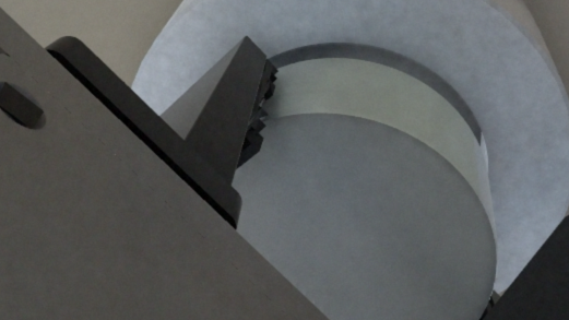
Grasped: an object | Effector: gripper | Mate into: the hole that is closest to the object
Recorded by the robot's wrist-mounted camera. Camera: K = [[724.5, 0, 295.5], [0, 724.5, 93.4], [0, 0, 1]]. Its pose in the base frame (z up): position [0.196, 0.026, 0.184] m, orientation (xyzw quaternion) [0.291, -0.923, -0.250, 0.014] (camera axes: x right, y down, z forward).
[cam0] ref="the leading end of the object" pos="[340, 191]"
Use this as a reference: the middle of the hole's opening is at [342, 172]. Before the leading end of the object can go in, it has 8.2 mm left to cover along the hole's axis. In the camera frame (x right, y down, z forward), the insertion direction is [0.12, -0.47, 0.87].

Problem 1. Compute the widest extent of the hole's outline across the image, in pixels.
285
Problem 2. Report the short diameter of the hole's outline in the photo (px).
235
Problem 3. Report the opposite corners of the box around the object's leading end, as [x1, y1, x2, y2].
[200, 57, 488, 307]
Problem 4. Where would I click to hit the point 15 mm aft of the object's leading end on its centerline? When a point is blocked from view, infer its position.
[334, 227]
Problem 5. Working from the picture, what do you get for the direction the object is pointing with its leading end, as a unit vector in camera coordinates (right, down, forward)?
[0.15, -0.40, 0.90]
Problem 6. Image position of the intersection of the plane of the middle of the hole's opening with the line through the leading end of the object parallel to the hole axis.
[342, 172]
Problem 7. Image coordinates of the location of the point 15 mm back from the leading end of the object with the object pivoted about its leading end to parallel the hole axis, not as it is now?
[336, 231]
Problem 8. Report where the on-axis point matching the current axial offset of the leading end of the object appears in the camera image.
[340, 191]
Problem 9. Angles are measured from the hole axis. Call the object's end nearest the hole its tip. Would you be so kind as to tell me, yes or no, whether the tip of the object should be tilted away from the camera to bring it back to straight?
No
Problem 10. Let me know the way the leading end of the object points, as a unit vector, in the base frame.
[-0.07, 0.05, -1.00]
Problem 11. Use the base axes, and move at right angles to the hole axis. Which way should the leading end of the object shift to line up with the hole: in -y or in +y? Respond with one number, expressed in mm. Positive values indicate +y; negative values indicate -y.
0.0
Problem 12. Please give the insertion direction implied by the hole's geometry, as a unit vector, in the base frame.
[0.00, 0.00, -1.00]
